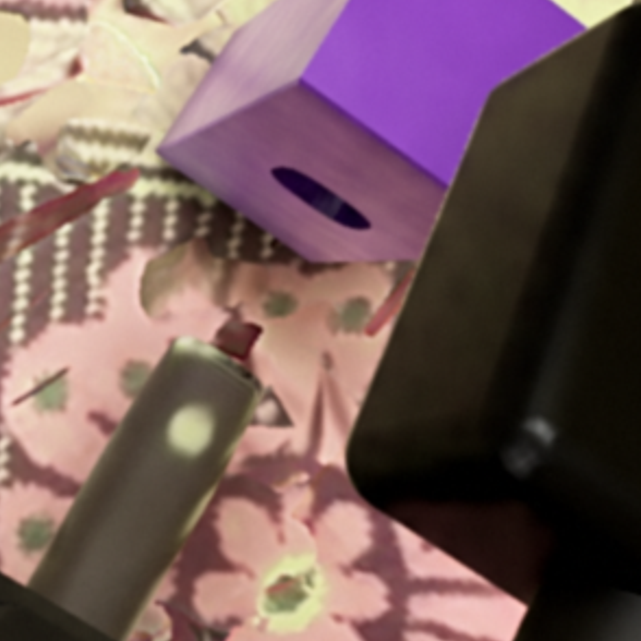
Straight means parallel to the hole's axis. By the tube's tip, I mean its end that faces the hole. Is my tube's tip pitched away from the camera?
Yes.
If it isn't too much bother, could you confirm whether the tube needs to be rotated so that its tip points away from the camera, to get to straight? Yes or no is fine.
No
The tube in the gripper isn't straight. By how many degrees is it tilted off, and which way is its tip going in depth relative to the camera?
4°, tip away from the camera
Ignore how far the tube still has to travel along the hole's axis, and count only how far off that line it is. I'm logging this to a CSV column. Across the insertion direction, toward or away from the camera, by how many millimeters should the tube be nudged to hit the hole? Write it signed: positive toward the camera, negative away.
5.7
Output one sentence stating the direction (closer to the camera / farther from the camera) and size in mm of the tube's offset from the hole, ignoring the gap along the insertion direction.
The tube is 5.7 mm farther from the camera.
